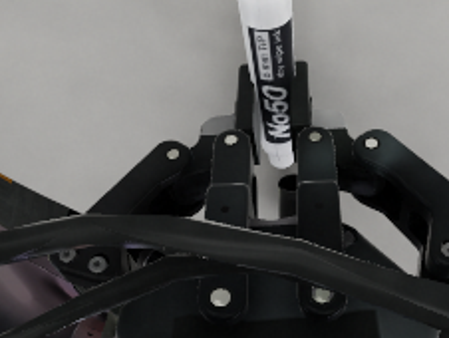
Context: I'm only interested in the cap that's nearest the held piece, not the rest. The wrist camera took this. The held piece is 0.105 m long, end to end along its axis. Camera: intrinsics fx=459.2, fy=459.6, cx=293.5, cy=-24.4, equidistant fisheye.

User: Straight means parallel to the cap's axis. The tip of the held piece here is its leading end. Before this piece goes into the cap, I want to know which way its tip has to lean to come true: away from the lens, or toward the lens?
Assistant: Toward the lens
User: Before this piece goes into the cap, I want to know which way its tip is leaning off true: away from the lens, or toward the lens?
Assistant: Away from the lens
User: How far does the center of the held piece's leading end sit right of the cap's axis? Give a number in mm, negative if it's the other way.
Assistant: -4.3
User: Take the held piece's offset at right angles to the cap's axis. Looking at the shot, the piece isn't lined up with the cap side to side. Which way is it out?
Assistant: Left
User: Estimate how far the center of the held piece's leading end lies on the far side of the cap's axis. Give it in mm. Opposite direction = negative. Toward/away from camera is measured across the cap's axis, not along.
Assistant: -3.1
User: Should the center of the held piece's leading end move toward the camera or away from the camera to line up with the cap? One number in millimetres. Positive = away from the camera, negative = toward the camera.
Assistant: 3.1
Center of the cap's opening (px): [293, 182]
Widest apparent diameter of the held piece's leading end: 25 px
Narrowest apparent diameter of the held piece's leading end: 20 px
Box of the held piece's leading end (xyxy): [269, 147, 294, 168]
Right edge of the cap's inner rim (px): [306, 181]
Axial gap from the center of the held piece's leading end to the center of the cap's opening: 18.7 mm
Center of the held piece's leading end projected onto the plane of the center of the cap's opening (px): [285, 187]
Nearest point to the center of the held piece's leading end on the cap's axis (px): [290, 153]
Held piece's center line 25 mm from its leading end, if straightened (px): [277, 114]
